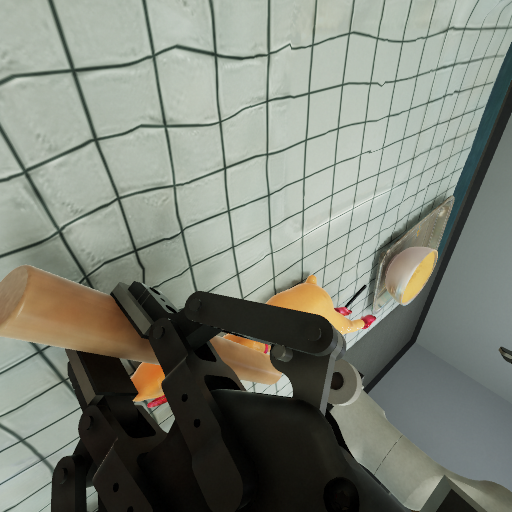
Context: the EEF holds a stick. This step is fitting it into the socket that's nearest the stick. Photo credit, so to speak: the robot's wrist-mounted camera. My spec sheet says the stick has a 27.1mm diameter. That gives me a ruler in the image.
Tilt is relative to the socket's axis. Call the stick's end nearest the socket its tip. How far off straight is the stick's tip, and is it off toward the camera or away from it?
2.8°, away from the camera
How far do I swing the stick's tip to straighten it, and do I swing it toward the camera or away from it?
2.8°, toward the camera
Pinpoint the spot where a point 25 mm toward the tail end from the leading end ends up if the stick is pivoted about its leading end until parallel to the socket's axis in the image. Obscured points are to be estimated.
(258, 367)
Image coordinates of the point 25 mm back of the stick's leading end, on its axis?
(259, 367)
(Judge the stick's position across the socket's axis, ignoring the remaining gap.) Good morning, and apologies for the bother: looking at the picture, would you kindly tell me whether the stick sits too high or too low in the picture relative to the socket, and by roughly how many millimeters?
Too low, by 11.7 mm
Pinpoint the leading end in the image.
(270, 370)
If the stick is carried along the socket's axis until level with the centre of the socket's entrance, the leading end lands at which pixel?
(337, 388)
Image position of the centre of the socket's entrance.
(334, 380)
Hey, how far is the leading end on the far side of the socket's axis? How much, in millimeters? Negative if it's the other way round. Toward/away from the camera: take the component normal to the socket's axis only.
-6.7
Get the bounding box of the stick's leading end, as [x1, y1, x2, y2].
[258, 356, 282, 384]
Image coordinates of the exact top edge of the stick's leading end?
(273, 356)
